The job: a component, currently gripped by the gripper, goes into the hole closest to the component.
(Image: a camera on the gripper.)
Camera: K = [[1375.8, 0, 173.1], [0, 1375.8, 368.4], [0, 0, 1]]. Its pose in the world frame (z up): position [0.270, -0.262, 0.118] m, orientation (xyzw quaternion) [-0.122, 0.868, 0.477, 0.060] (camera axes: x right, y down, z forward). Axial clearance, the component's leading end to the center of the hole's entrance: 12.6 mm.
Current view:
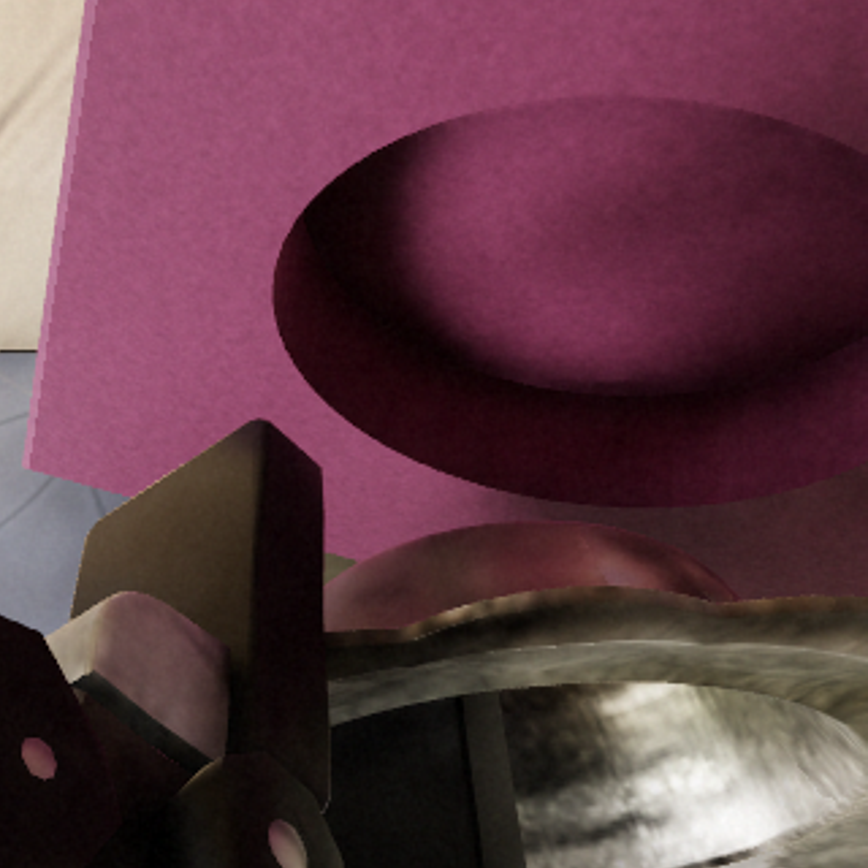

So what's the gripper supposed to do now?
Tilt the component's tail end 13 degrees to the left, pivoting on its leading end. Move the component 7.6 mm to the right and 31.2 mm nearer to the camera. Then slide it straight in.
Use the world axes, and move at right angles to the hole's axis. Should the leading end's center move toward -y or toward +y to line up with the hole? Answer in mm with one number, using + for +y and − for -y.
-31.9
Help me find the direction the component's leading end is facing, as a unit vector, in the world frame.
[0.22, 0.08, -0.97]
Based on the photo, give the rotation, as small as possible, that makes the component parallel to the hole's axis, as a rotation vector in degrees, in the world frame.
[-4, 13, 0]
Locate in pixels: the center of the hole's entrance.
(600, 340)
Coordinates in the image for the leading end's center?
(496, 602)
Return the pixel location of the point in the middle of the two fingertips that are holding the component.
(288, 574)
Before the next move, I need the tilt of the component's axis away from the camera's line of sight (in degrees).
65
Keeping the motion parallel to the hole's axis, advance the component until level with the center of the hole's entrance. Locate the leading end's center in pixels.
(507, 500)
